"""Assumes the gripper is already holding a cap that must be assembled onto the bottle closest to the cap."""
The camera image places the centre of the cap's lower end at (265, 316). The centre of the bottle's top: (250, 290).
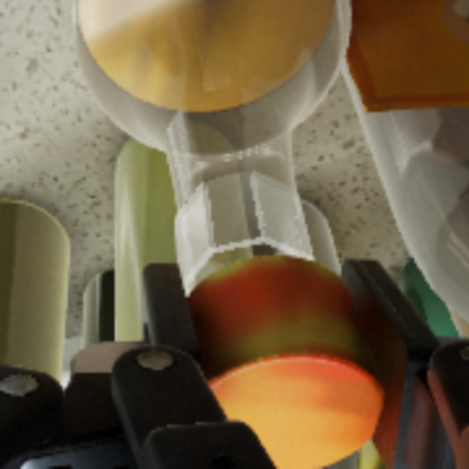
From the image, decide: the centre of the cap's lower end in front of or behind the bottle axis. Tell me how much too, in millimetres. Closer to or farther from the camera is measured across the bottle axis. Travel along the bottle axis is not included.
2.0 mm behind

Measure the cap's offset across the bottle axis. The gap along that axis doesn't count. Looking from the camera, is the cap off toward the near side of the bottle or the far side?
Far side

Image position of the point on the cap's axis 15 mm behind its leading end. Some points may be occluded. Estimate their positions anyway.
(278, 382)

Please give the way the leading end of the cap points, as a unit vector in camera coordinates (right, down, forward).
[0.00, -0.66, 0.75]

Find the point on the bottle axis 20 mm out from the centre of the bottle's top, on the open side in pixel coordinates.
(263, 375)

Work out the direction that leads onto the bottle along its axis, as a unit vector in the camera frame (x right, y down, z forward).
[0.03, -0.65, 0.76]

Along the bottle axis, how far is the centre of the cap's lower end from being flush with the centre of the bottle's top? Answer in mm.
4.8 mm

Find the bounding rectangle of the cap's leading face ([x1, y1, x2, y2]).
[178, 252, 353, 372]

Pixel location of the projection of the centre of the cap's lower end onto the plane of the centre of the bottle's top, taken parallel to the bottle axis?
(261, 297)

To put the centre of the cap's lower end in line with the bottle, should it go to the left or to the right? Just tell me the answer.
Left

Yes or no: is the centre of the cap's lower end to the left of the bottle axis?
No

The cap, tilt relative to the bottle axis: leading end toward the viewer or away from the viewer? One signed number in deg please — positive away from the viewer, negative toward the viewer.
-1

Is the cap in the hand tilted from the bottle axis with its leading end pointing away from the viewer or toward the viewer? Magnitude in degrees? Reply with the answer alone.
1° toward

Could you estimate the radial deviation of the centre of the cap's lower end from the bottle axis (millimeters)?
2.7
